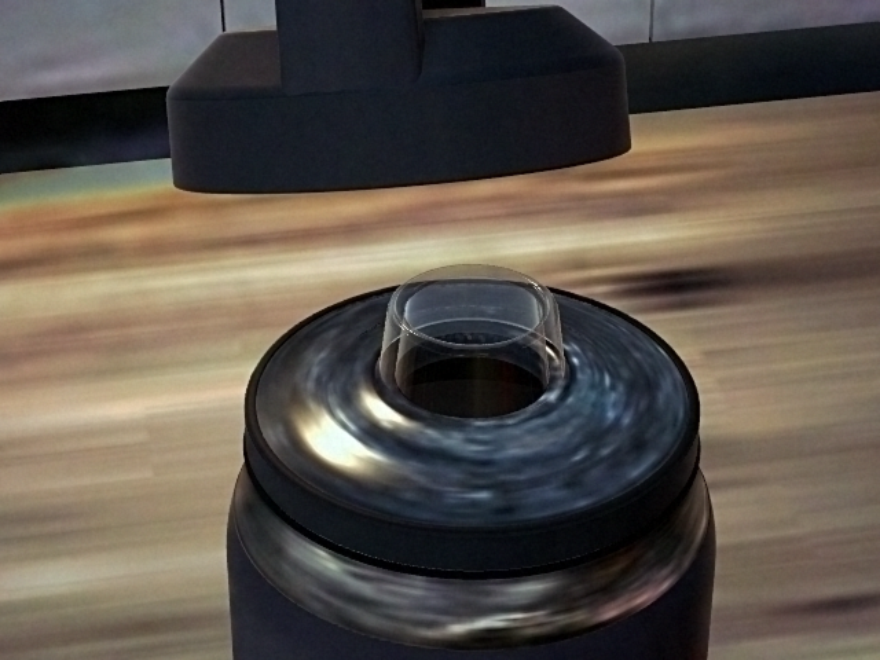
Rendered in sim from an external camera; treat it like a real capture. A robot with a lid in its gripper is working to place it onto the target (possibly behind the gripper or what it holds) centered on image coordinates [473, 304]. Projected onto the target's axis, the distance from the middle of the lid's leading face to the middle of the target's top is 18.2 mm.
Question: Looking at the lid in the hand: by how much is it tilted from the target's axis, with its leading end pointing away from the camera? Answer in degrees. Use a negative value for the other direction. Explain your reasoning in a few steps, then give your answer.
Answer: If it were straight, the lid would be seen about 62° from end-on
It's seen about 85° from end-on
Its rear end leans 85 - 62 = 23° away from the camera, so its leading end points toward the camera
So: -23
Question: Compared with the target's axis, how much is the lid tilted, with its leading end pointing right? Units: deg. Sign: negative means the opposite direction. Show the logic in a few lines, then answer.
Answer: Leading end at [402, 166]
20 mm back along its center line: [392, 44]
If it were straight, that would be at [401, 55]
The difference has a component of 10.0 px left
At about 6.18 px/mm, that's 10.0 / 6.18 = 1.6 mm
Its rear end leans asin(1.6 / 20) = 5° that way, so its leading end points right
So: 5
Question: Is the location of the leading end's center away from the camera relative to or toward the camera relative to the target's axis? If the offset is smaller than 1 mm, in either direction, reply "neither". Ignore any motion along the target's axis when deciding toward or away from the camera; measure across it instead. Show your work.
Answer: Leading end at [402, 166], target at [473, 304]
Gap along the axis ≈ 18.2 mm
Pushed straight on, it lands at [403, 261]
Its miss has a component of 43.6 px away from the camera
Scale that way ≈ 3.11 px/mm
Offset = 43.6 / 3.11 = 14.0 mm
So: away
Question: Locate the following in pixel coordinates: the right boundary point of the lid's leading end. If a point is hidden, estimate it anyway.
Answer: [630, 147]
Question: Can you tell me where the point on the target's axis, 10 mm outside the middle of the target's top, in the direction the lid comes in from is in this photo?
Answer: [473, 252]
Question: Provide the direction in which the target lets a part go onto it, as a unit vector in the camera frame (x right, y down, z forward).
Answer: [0.00, 0.84, 0.54]
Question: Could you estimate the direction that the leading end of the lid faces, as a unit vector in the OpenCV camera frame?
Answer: [0.08, 0.98, 0.16]
